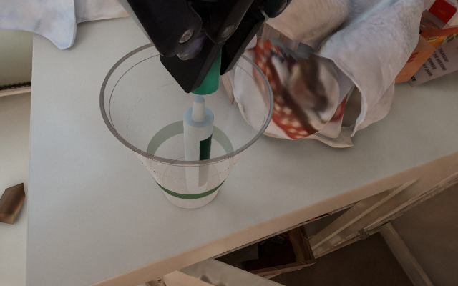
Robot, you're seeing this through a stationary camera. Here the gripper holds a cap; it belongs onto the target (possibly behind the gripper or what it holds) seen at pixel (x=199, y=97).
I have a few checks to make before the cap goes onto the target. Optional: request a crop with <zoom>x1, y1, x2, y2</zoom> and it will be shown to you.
<zoom>160, 30, 260, 130</zoom>
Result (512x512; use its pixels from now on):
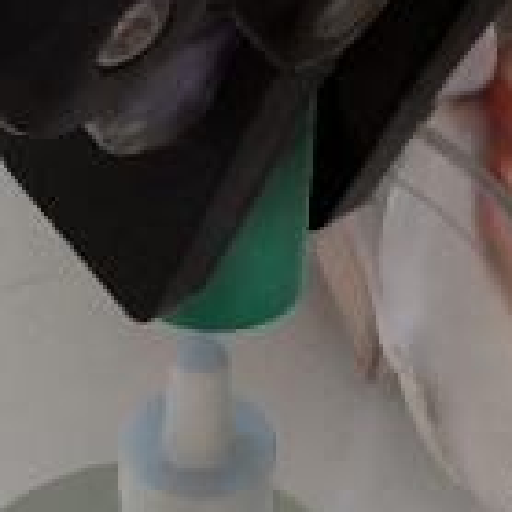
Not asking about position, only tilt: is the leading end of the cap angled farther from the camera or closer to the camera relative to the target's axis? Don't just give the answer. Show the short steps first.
Leading end at (216, 286)
10 mm back along its center line: (213, 192)
If it were straight, that would be at (219, 207)
The difference has a component of 16.4 px farther from the camera
At about 7.16 px/mm, that's 16.4 / 7.16 = 2.3 mm
Its upper end leans asin(2.3 / 10) = 13° that way, so its leading end points closer to the camera
Answer: Closer
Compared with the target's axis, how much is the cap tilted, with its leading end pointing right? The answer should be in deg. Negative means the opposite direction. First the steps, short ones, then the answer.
Leading end at (216, 286)
10 mm back along its center line: (213, 192)
If it were straight, that would be at (219, 207)
The difference has a component of 6.9 px left
At about 10.82 px/mm, that's 6.9 / 10.82 = 0.6 mm
Its upper end leans asin(0.6 / 10) = 3° that way, so its leading end points right
Answer: 3
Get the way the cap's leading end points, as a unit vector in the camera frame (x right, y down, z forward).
[-0.04, 0.74, 0.67]
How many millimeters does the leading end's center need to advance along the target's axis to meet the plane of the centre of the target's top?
9.3 mm
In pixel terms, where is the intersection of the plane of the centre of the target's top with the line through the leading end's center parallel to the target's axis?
(213, 352)
